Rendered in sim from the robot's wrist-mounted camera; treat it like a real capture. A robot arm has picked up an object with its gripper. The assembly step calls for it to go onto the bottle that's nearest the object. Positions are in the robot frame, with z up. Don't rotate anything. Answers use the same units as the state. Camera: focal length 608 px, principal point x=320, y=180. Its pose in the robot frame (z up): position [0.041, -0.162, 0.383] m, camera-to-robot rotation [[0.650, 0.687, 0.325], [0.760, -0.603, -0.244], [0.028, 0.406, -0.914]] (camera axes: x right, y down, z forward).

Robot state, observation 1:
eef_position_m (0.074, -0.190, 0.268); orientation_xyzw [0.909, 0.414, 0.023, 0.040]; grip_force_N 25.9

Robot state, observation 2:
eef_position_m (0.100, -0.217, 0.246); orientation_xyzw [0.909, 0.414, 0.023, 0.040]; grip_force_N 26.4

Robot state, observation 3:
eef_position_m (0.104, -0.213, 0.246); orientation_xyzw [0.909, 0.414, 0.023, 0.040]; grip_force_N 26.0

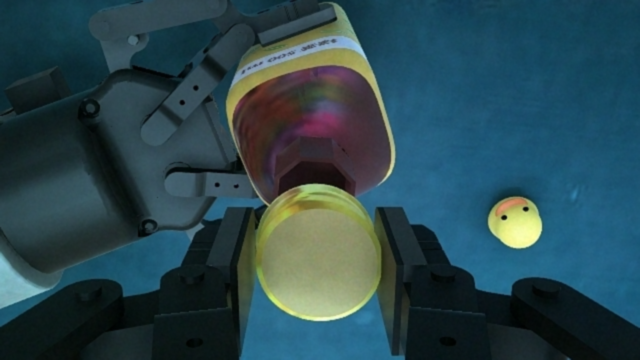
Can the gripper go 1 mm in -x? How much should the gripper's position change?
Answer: (-0.001, 0.000, 0.000)
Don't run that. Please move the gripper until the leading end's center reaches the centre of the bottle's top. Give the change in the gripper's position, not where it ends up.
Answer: (-0.002, 0.002, -0.025)
